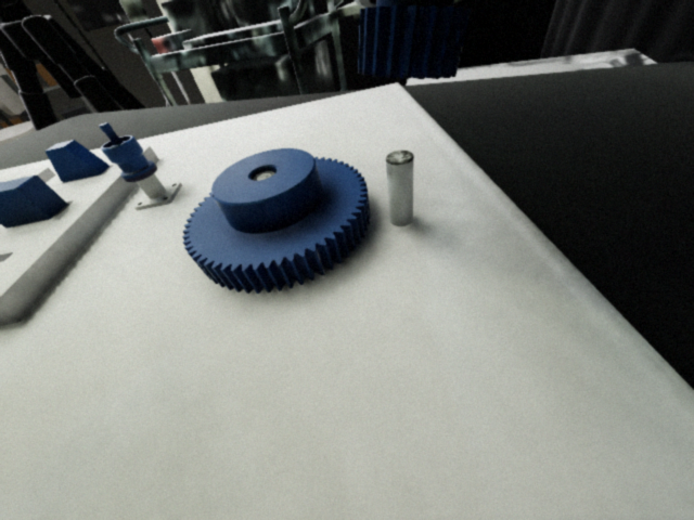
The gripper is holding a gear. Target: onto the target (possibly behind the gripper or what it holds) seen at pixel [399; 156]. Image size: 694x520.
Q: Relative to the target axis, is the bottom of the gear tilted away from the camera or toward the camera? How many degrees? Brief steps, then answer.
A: Bottom at (405, 73)
10 mm back along its center line: (413, 13)
If it were straight, that would be at (405, 14)
The difference has a component of 0.8 px away from the camera
At about 0.61 px/mm, that's 0.8 / 0.61 = 1.3 mm
Its tail end leans asin(1.3 / 10) = 7° that way, so its bottom points toward the camera
=> Toward, 7°

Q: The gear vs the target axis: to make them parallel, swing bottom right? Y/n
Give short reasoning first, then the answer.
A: Bottom at (405, 73)
10 mm back along its center line: (413, 13)
If it were straight, that would be at (405, 14)
The difference has a component of 8.4 px right
At about 5.22 px/mm, that's 8.4 / 5.22 = 1.6 mm
Its tail end leans asin(1.6 / 10) = 9° that way, so its bottom points left
=> Yes

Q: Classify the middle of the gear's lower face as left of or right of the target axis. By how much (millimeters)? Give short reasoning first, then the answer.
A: Bottom at (405, 73), target at (399, 156)
Gap along the axis ≈ 18.9 mm
Pushed straight on, it lands at (406, 154)
Its miss has a component of 6.9 px right
Scale that way ≈ 3.74 px/mm
Offset = 6.9 / 3.74 = 1.8 mm
=> Right, 1.8 mm
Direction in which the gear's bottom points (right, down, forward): [-0.01, 0.77, 0.64]
